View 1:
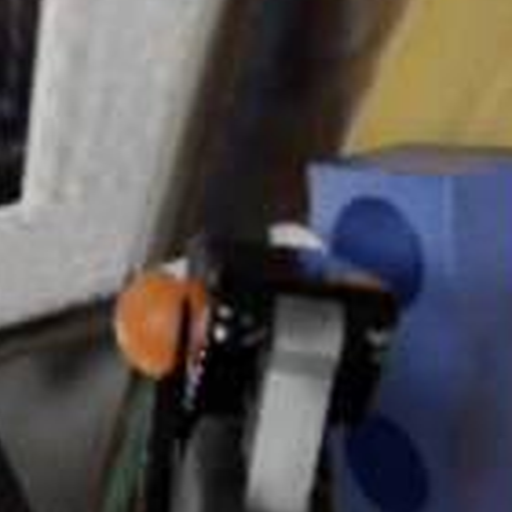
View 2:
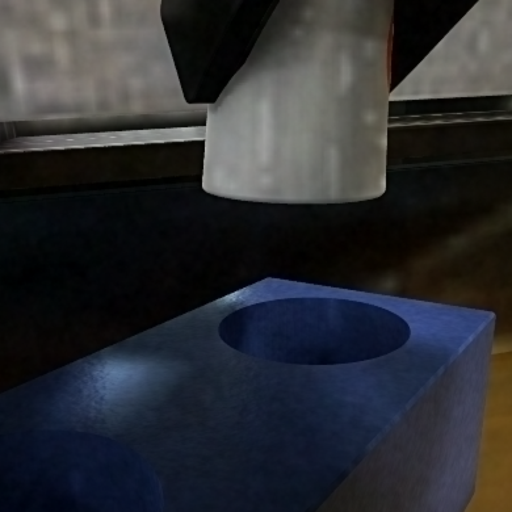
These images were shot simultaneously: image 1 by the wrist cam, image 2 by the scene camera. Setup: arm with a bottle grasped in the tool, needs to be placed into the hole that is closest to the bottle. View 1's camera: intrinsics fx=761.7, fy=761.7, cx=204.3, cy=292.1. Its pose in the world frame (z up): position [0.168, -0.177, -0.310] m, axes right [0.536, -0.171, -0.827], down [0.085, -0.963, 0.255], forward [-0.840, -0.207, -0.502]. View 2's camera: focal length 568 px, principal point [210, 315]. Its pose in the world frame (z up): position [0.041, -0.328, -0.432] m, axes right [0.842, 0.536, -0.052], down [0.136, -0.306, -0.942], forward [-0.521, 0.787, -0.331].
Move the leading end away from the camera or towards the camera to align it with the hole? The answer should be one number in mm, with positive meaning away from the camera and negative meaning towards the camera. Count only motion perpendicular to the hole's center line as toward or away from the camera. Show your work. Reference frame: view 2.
View 2: leading end at [291, 190], hole at [311, 325]
View 1: leading end at [298, 281], hole at [374, 257]
Let g be the gap along the axis, d the offset away from view 2's camera, and s the offset to the right in view 2
s ≈ -4.0 mm
In view 2 it looks 26.2 mm out along the axis: 0.94 g + 0.35 d + 0.01 s = 26.2
In view 1 it looks -0.3 mm across the axis (down is positive): -0.99 d - 0.14 s = -0.3
Solving: g = 27.6 mm, d = 0.9 mm
Answer: -0.9
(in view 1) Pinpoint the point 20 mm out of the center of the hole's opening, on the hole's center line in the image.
[326, 273]
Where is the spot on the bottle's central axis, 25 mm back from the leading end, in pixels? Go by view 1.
[232, 302]
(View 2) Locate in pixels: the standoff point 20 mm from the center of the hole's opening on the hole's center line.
[312, 230]
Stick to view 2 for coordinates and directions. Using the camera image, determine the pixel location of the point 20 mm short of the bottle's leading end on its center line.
[297, 78]
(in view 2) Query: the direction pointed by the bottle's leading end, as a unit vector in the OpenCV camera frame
[0.00, 0.94, 0.34]
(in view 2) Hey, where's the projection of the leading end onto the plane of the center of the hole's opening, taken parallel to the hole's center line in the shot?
[292, 324]
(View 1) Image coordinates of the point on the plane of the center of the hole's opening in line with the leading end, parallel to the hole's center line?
[365, 259]
